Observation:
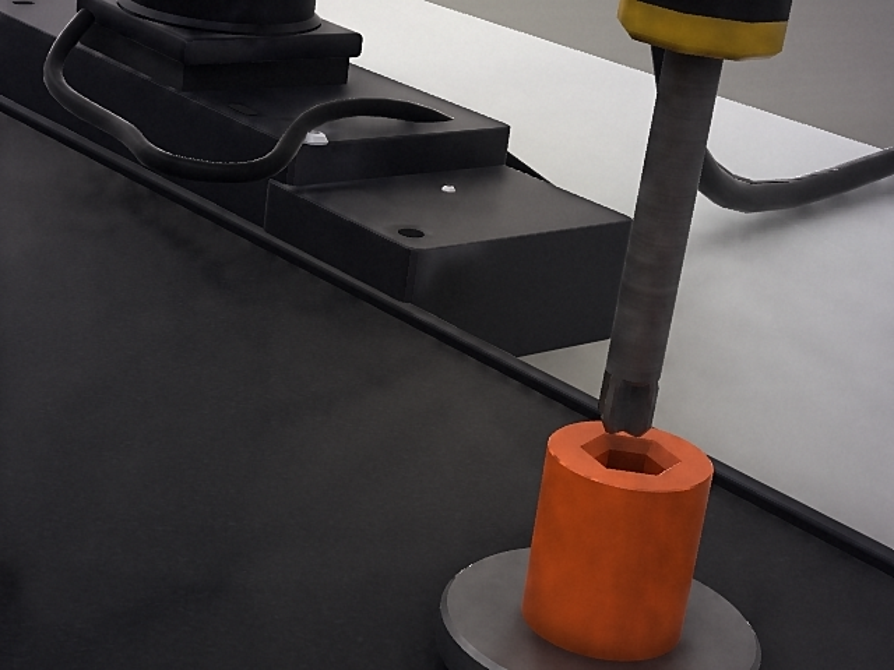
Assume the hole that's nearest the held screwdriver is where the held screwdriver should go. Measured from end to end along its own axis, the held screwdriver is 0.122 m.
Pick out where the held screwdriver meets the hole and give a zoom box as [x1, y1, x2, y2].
[480, 240, 760, 520]
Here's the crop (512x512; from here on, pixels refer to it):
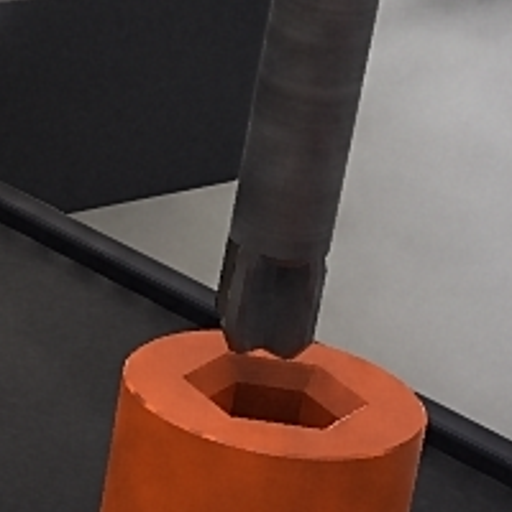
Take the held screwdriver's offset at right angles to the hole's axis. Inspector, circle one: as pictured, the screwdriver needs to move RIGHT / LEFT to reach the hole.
Right
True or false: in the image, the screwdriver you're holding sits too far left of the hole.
True
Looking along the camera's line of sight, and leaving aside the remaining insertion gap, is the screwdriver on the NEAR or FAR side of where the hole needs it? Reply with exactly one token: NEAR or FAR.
NEAR
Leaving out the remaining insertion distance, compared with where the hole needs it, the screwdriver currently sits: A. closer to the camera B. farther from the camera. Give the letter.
A
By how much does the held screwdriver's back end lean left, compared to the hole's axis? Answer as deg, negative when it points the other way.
-0.9
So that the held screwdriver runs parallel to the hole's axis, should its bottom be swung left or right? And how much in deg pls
right, 0.9 degrees
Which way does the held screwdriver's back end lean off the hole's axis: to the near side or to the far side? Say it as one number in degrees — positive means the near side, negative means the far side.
-0.9
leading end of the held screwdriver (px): (259, 345)
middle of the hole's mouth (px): (275, 390)
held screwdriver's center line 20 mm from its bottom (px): (299, 136)
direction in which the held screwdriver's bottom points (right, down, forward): [-0.15, 0.93, 0.33]
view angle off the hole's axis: 67.3 degrees
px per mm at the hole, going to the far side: 4.2
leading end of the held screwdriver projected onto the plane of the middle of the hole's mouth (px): (247, 411)
